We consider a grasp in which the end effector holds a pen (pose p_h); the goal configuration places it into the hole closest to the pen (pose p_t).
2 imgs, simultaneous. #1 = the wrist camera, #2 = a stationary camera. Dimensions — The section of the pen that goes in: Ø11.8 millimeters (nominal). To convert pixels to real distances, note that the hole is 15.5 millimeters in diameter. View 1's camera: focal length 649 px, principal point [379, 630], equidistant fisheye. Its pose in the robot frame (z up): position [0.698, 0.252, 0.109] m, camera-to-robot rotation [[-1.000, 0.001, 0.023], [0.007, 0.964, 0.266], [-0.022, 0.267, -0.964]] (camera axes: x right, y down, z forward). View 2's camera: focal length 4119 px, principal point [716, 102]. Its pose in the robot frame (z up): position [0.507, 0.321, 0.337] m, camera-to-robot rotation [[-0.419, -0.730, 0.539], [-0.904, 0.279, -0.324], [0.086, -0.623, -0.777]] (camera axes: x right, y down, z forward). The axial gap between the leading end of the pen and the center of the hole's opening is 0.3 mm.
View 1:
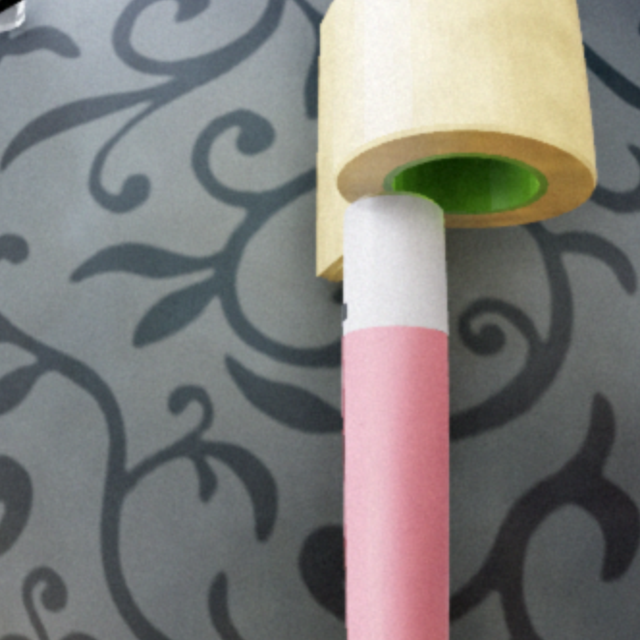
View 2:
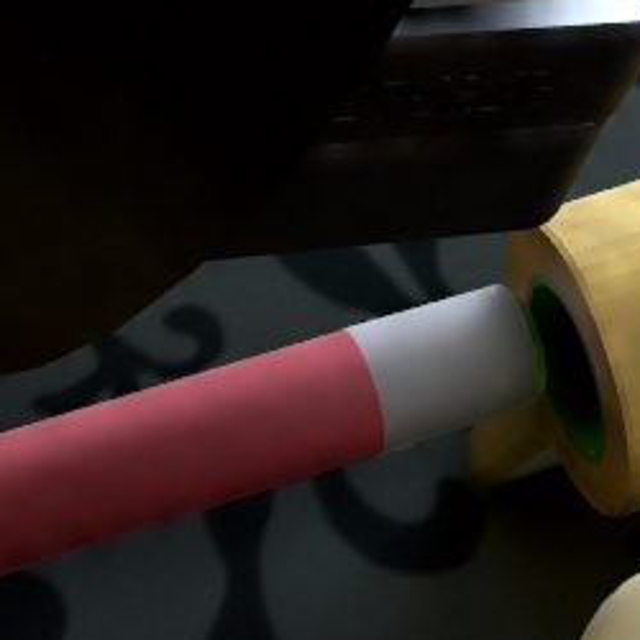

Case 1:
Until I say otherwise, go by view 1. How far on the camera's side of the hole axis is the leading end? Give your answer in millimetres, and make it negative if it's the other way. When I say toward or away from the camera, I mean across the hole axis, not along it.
-5.2
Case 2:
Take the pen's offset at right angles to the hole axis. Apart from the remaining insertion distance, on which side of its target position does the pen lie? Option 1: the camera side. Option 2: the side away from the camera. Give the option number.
2
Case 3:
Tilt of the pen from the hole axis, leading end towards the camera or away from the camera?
away
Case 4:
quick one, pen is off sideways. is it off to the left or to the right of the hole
to the left
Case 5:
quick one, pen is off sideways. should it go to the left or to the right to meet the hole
to the right
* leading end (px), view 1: [393, 206]
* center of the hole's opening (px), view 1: [465, 187]
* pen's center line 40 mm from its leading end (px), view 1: [398, 551]
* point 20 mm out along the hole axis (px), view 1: [469, 364]
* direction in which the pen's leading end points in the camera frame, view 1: [-0.01, -0.97, -0.24]
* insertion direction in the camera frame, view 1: [-0.01, -0.96, -0.27]
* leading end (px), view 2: [525, 340]
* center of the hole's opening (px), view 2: [565, 368]
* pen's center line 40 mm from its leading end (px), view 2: [100, 472]
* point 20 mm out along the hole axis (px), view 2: [352, 438]
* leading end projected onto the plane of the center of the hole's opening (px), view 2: [528, 339]
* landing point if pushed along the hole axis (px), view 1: [393, 204]
